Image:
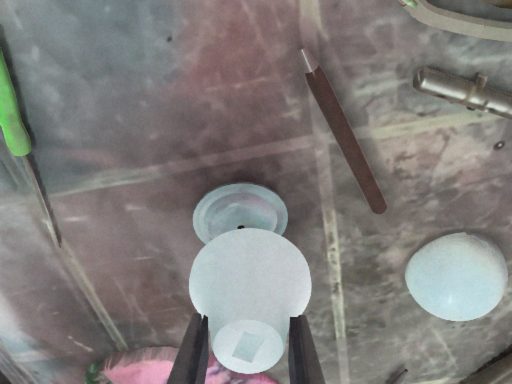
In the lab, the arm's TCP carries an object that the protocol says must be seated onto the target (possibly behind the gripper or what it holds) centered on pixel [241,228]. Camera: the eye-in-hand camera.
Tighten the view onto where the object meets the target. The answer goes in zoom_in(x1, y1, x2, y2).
zoom_in(140, 144, 380, 384)
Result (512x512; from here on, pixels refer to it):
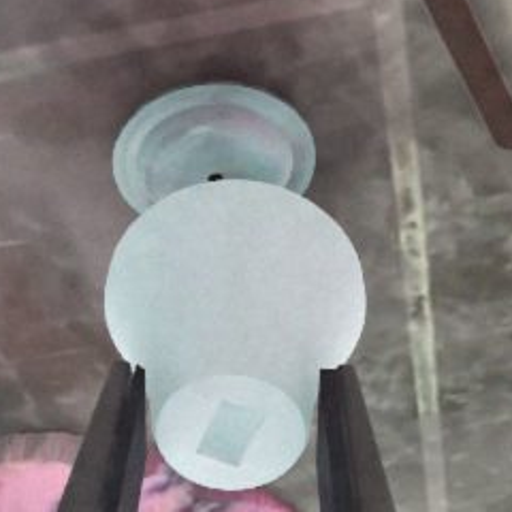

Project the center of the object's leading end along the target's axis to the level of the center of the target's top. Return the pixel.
[228, 200]

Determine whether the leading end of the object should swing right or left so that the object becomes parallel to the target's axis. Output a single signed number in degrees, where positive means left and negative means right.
4

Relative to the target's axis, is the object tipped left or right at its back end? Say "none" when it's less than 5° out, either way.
none

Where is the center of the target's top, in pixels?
[215, 179]

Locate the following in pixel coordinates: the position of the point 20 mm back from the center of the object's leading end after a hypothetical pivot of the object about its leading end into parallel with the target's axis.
[241, 358]

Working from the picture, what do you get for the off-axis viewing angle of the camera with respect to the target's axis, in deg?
43

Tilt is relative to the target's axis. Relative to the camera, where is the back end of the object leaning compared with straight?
Toward the camera

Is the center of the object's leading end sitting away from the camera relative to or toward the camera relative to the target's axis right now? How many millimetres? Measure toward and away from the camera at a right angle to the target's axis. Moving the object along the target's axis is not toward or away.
7.6 mm away

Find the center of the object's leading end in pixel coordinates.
[235, 287]

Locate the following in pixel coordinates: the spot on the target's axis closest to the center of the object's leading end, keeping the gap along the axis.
[221, 265]
